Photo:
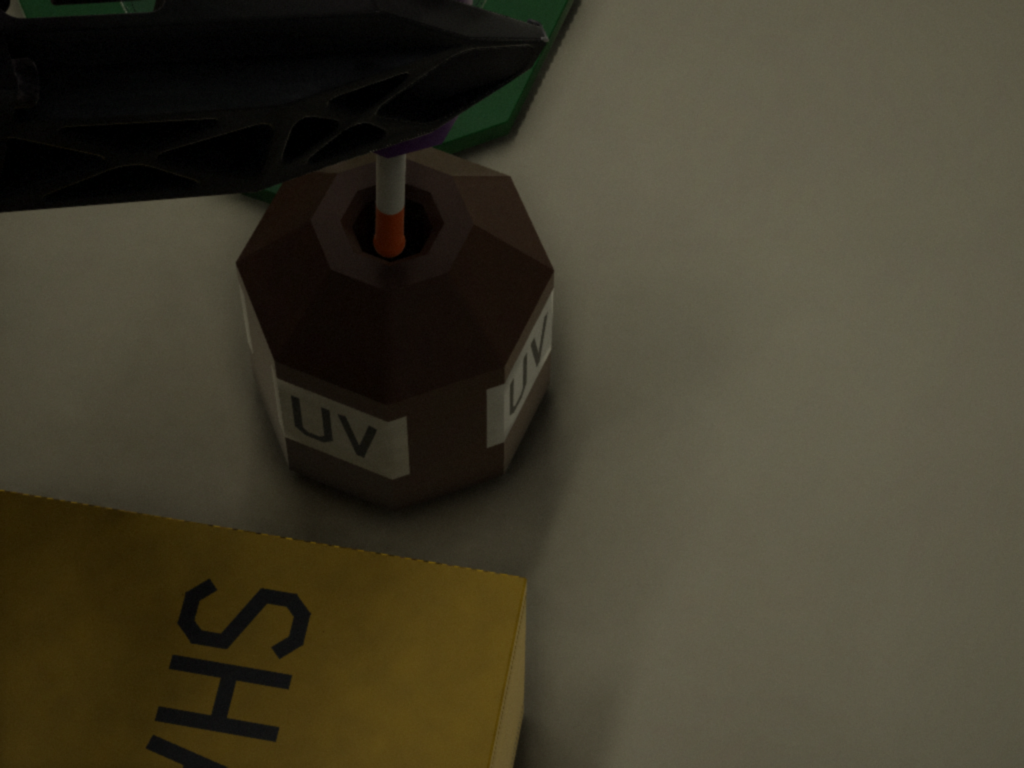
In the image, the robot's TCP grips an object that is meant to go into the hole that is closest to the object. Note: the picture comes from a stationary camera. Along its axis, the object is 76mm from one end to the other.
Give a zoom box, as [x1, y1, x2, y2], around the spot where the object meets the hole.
[260, 80, 520, 340]
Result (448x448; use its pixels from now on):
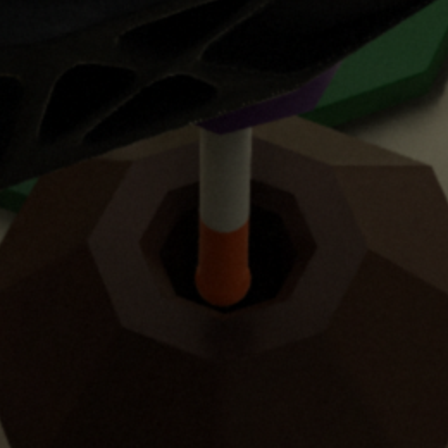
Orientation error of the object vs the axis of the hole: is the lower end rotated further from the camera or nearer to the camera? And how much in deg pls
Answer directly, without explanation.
0.4° nearer
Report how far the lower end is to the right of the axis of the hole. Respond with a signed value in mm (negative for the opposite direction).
-0.7
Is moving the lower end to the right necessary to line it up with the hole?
Yes
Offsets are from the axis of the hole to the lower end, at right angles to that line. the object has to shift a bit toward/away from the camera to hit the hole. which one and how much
away, 6.4 mm
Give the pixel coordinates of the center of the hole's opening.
(227, 245)
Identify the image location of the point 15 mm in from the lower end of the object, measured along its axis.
(224, 190)
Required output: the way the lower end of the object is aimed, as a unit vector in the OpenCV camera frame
[-0.05, 0.51, 0.86]
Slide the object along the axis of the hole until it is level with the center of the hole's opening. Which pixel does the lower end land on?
(223, 309)
